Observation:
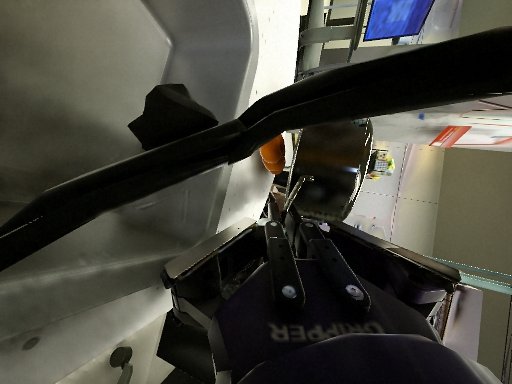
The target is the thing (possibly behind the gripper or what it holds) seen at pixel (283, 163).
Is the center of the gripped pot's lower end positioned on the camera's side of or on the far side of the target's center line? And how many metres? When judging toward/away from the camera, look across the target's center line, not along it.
Can't tell exactly from this view: somewhere between 0.0100 m to the camera's side and 0.0160 m to the far side. I'd look again from closer, or from another side.

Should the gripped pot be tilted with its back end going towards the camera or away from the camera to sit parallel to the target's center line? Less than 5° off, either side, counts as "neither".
neither

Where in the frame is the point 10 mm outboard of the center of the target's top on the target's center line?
x=291, y=164

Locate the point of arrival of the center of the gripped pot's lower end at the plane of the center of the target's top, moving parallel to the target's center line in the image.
x=284, y=161

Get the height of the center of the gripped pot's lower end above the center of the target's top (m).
0.0174 m

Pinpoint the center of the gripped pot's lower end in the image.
x=298, y=163

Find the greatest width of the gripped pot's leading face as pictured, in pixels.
117 px

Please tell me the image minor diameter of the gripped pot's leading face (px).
12 px

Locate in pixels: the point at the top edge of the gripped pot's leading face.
x=311, y=104

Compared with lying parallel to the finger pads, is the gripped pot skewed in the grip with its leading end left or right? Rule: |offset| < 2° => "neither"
Left

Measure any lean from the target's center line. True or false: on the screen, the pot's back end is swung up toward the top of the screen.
False

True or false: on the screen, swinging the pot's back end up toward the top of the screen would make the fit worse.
False

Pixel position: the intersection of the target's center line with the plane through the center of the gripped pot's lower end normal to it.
x=297, y=165
